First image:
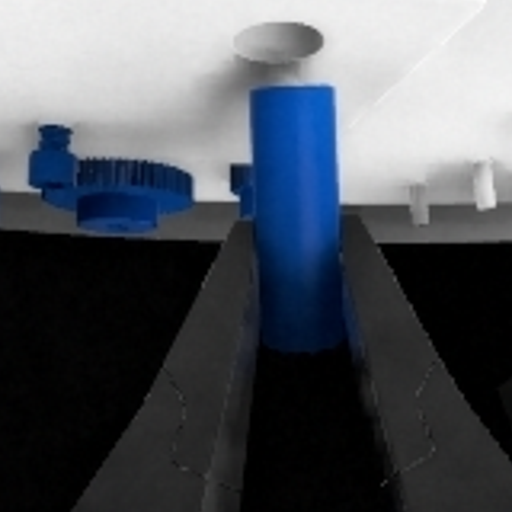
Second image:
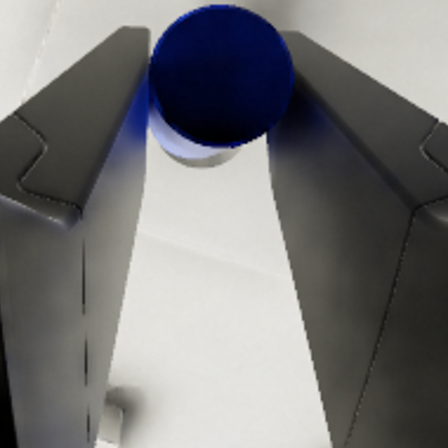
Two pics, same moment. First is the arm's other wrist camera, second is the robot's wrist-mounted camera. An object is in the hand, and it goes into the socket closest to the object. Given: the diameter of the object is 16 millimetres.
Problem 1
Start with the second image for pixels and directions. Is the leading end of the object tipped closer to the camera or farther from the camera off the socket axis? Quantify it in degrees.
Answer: farther, 20°
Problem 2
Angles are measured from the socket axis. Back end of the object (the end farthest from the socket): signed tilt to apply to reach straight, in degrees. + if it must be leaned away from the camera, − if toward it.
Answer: 20°
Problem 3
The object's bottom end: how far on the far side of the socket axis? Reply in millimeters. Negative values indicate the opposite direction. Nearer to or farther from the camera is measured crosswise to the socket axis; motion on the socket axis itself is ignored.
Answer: -5
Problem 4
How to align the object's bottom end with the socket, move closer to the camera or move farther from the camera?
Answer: farther
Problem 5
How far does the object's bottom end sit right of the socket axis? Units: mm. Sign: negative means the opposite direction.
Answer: -1
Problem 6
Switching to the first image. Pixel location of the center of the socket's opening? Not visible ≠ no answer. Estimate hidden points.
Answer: [278, 43]
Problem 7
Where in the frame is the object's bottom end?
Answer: [291, 86]
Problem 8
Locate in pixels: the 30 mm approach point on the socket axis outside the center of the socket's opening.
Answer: [284, 204]
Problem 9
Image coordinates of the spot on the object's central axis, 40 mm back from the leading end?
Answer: [301, 296]
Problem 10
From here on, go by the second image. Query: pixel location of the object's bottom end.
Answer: [194, 111]
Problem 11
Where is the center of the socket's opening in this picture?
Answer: [203, 124]
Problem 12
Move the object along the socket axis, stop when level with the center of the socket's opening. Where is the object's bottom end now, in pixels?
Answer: [192, 100]
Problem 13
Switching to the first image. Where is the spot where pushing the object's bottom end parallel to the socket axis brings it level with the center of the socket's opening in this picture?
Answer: [289, 53]
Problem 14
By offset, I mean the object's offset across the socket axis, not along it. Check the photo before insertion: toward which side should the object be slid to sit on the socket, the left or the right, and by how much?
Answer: The left, 2 mm
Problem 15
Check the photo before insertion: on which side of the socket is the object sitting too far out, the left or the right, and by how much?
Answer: The right, 2 mm
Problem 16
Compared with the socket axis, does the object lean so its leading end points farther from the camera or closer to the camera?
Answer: closer
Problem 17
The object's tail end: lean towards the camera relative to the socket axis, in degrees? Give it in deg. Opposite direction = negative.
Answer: -21
